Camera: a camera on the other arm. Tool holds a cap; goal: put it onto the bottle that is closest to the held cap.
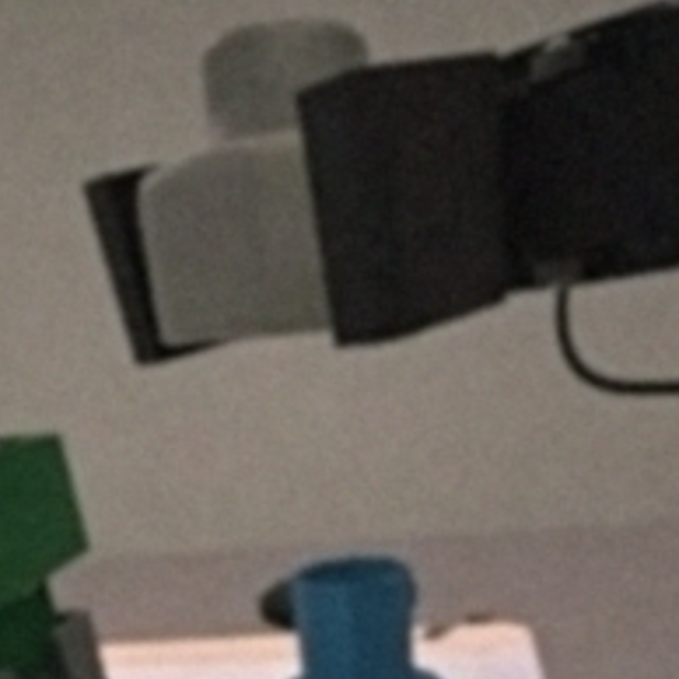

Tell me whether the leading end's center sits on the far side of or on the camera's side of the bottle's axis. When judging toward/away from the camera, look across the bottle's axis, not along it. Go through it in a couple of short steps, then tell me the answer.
Leading end at (305, 332), bottle at (350, 570)
Gap along the axis ≈ 29.6 mm
Pushed straight on, it lands at (329, 588)
Its miss has a component of 16.0 px towards the camera
Scale that way ≈ 1.83 px/mm
Offset = 16.0 / 1.83 = 8.7 mm
Final answer: camera's side
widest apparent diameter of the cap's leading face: 285 px
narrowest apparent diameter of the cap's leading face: 3 px
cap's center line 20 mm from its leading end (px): (285, 95)
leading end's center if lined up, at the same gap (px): (332, 329)
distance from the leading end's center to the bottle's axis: 9.3 mm
